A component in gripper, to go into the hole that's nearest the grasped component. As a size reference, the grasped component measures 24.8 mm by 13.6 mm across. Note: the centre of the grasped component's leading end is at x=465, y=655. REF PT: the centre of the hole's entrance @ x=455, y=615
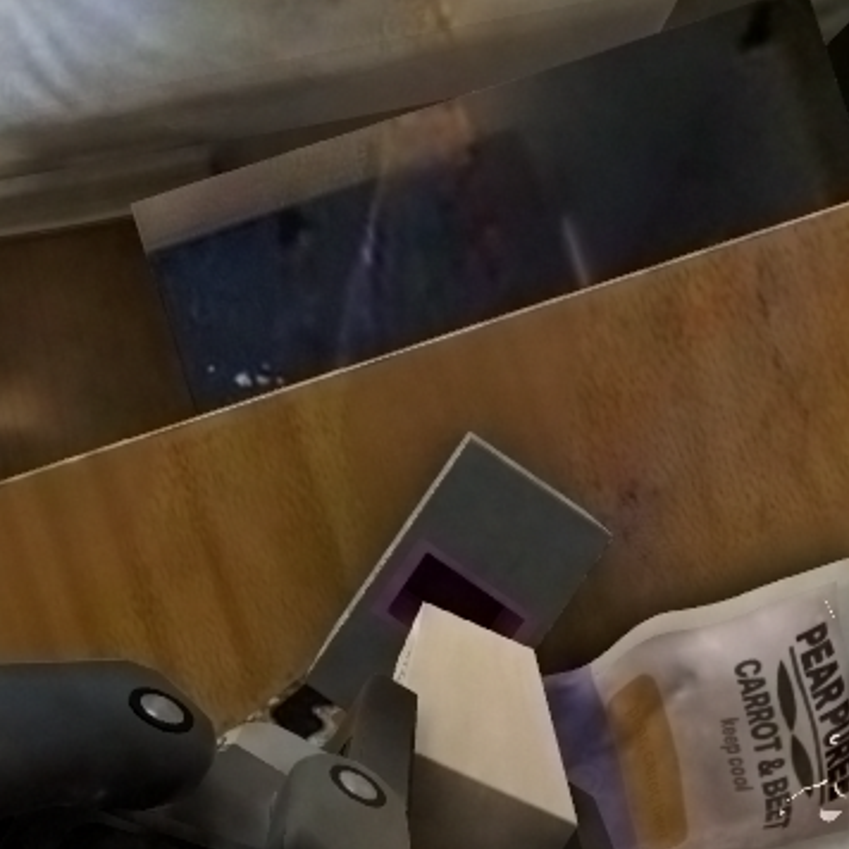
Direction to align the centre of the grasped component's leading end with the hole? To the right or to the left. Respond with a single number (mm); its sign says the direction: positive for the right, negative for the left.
-2.4
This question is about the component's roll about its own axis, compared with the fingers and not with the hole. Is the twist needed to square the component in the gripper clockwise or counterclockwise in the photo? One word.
clockwise
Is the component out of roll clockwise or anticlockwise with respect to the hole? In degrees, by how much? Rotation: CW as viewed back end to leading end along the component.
anticlockwise, 11 degrees
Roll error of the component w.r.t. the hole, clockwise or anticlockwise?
anticlockwise
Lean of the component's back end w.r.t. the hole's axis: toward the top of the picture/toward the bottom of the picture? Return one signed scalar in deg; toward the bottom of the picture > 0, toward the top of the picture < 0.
0
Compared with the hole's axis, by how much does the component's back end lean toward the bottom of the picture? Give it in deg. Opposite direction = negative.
0
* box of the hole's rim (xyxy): [385, 551, 525, 679]
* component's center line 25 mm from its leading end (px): x=465, y=696
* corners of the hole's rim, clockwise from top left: x=427, y=551, x=525, y=619, x=483, y=679, x=385, y=611
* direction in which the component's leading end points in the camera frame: [0.04, -0.01, 1.00]
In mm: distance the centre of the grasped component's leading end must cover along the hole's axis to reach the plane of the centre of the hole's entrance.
Can't tell exactly when looking along the axis: about 26 to 50 mm. A look from the side would settle it.
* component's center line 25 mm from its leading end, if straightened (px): x=466, y=695
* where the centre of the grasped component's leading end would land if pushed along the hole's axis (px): x=465, y=614
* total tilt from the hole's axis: 1 degree
